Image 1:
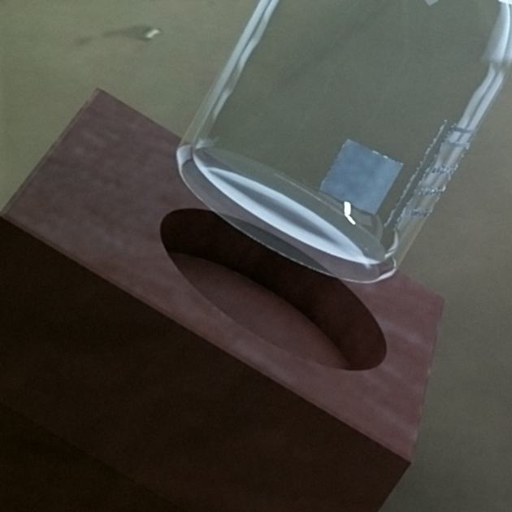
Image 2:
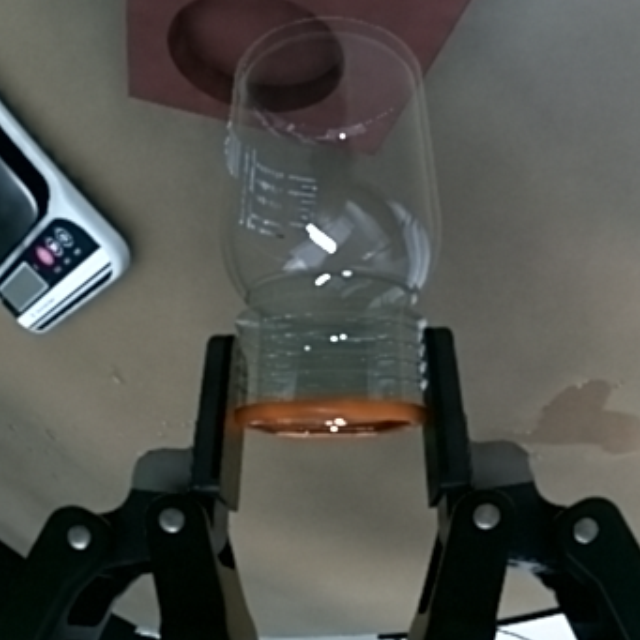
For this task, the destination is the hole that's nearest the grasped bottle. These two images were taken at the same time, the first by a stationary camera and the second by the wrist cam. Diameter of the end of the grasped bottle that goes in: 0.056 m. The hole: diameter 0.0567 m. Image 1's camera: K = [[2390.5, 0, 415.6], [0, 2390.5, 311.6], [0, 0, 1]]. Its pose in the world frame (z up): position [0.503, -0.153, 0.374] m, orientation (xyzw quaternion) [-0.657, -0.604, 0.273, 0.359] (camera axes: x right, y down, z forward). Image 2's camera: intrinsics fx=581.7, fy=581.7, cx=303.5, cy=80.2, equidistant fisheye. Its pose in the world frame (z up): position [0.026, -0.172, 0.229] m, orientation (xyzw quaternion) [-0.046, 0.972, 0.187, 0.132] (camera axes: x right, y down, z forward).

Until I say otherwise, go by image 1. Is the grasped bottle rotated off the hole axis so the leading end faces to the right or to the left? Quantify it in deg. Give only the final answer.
3° right

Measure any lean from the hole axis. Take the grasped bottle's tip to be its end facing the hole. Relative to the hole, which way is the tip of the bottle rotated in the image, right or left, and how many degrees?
Right, 3 degrees

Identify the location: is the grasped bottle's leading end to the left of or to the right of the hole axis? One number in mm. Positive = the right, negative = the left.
-6.9

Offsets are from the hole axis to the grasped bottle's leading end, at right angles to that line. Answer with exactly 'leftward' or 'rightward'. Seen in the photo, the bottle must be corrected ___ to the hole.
rightward

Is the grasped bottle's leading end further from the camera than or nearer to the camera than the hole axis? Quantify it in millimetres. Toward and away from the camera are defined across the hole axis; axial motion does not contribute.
22.7 mm further

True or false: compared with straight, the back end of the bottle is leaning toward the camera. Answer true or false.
false

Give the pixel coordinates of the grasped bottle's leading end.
(280, 221)

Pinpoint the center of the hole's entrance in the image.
(275, 287)

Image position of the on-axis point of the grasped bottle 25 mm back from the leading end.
(333, 126)

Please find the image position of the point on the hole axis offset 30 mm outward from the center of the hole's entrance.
(346, 176)

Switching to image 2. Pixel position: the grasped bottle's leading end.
(328, 78)

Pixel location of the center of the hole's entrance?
(254, 58)

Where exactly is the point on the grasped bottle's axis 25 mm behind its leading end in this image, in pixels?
(329, 146)

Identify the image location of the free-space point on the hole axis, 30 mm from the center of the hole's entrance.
(235, 137)

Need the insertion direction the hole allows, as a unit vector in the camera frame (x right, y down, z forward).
[0.13, -0.77, 0.63]

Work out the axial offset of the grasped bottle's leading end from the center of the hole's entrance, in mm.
5.2

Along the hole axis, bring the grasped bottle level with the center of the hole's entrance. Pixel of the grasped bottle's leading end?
(329, 65)

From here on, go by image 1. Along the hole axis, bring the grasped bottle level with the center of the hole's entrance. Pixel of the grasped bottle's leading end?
(268, 240)

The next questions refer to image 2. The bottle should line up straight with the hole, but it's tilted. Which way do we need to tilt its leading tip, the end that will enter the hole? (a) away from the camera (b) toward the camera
b

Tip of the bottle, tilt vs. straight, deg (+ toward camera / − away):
-2°
